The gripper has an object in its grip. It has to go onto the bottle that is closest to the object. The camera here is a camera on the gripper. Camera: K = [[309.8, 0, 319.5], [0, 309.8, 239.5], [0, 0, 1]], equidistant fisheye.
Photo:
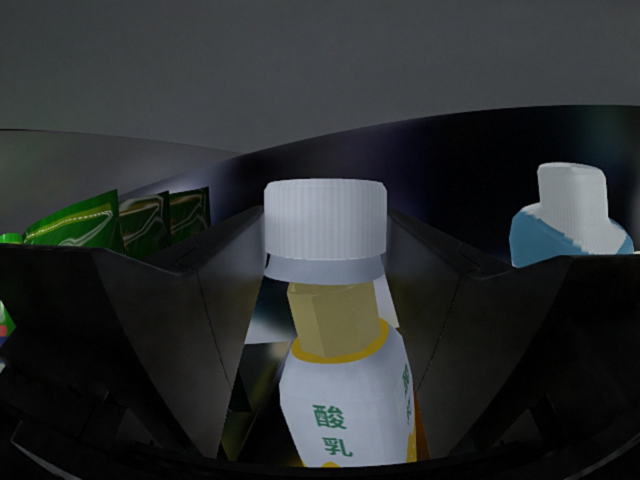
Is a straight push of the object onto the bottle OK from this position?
Not yet. Swing the object's top 11 deg left and 4 deg closer to the camera, pivoting on its bottom. Shift the object 11.7 mm farther from the camera. Then guide it straight on.

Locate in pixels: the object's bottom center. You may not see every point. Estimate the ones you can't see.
(325,270)

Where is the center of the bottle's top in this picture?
(328,279)

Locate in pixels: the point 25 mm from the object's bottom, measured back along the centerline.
(325,188)

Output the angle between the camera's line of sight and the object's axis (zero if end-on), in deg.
78 deg

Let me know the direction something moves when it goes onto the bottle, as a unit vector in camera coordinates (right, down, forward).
[0.20, 0.96, 0.17]

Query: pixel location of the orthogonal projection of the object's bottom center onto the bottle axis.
(325,260)

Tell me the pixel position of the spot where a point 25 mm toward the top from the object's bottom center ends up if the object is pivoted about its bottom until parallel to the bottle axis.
(308,189)

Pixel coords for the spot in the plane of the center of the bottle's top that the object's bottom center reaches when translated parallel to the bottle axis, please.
(329,290)

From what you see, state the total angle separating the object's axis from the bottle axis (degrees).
12 deg
